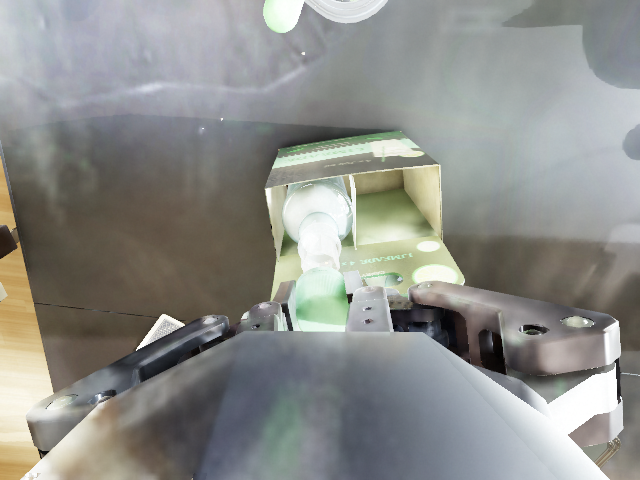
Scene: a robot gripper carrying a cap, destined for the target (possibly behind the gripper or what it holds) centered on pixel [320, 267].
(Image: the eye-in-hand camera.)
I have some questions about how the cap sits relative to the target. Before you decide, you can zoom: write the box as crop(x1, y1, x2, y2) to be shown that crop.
crop(280, 230, 380, 330)
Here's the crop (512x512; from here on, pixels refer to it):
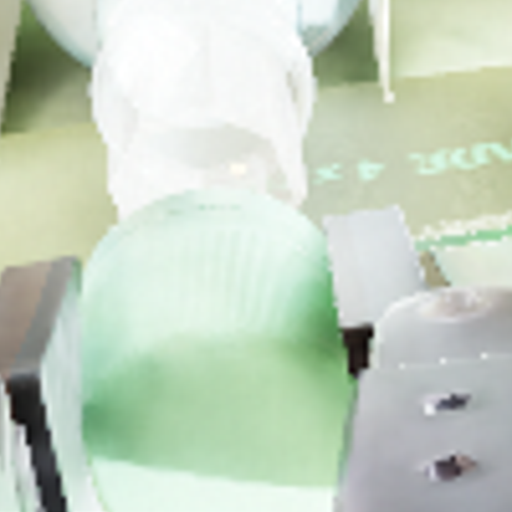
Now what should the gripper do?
It's lined up and straight, so push it straight on.
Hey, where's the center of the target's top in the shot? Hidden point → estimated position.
(206, 190)
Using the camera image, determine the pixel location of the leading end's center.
(211, 297)
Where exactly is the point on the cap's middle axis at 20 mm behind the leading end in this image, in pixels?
(223, 433)
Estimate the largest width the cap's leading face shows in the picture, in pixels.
262 px
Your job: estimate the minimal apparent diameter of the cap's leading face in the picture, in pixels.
215 px
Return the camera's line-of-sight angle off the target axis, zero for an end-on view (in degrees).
31.8°
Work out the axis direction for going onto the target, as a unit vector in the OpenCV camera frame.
[-0.03, -0.46, 0.89]
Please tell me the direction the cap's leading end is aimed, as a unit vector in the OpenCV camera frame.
[-0.05, -0.46, 0.89]
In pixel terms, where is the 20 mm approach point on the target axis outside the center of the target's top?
(212, 302)
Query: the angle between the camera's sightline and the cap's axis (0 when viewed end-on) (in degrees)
35.1°
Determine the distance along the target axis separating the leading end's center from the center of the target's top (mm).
19.1 mm
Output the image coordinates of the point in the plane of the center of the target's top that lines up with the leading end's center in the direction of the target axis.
(205, 191)
